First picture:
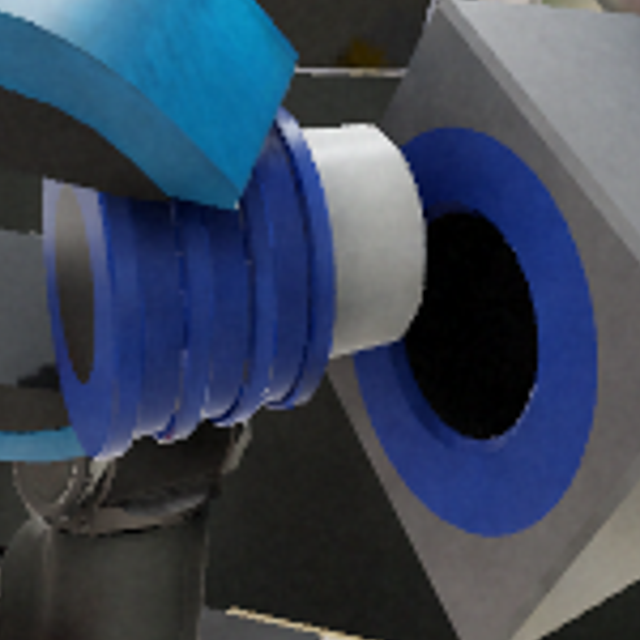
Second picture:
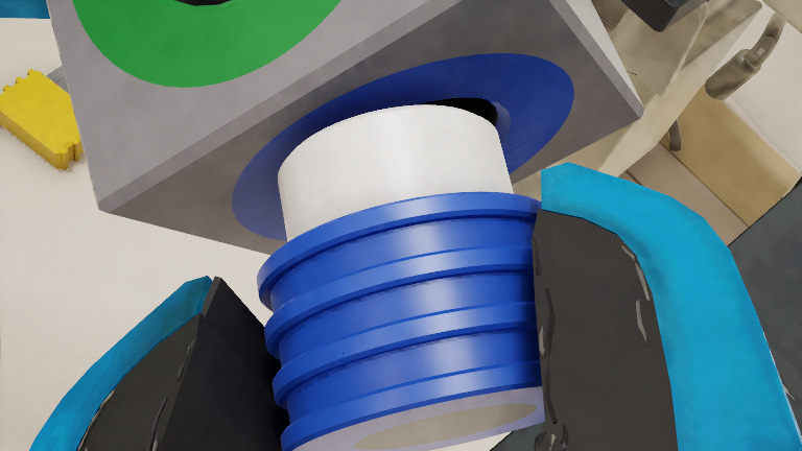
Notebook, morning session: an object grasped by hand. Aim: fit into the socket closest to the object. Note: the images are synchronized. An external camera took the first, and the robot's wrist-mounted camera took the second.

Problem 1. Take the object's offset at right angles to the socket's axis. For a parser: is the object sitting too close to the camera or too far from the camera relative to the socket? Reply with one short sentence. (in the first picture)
It is too far from the camera.

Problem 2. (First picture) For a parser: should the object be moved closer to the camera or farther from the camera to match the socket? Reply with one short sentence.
It should be moved closer to the camera.

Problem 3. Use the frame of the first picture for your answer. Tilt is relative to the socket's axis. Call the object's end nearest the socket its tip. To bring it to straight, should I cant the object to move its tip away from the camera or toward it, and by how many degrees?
Tip away from the camera, 8°

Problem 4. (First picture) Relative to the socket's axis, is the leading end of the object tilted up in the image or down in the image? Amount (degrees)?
1° up
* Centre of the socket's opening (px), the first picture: (454, 326)
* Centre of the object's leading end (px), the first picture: (377, 232)
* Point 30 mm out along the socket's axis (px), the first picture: (252, 373)
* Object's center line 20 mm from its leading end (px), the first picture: (237, 255)
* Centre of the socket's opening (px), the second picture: (406, 160)
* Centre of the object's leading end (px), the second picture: (387, 157)
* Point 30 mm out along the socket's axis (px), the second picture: (471, 330)
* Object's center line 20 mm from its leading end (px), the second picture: (416, 289)
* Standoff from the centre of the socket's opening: 0.0059 m
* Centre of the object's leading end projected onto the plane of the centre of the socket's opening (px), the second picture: (374, 122)
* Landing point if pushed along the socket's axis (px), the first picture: (411, 227)
